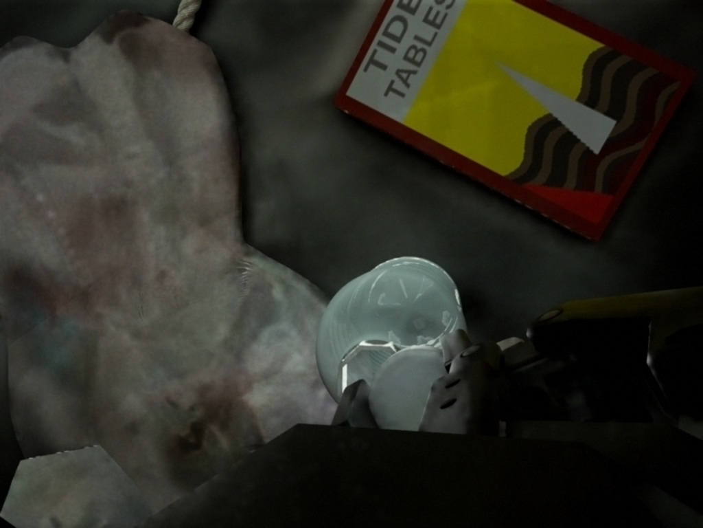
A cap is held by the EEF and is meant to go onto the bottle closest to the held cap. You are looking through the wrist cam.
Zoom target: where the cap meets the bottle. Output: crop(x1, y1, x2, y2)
crop(310, 258, 580, 528)
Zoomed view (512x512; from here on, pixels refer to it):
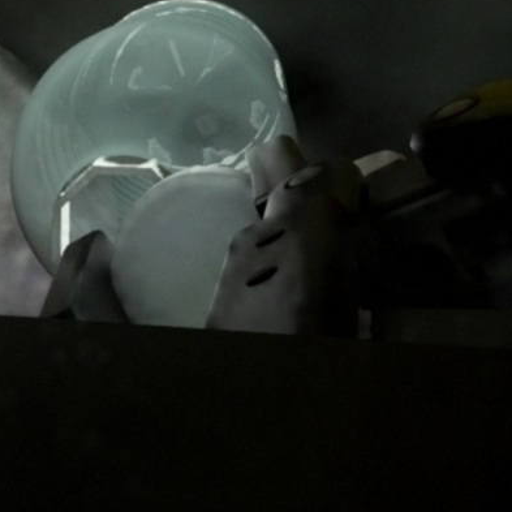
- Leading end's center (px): (213, 259)
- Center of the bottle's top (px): (121, 236)
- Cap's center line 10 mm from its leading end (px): (207, 270)
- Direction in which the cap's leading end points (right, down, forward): [0.20, 0.05, 0.98]
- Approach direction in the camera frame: [0.15, -0.05, 0.99]
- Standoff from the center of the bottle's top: 4.0 mm
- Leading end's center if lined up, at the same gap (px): (119, 242)
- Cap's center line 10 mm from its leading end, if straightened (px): (211, 277)
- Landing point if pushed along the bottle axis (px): (213, 252)
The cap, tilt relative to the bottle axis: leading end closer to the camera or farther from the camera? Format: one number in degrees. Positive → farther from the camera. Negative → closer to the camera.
4.8
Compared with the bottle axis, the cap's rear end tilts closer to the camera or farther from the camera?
Closer
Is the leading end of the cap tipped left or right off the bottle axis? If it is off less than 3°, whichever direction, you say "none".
Right
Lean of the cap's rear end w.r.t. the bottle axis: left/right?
Left
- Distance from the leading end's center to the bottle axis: 15.2 mm
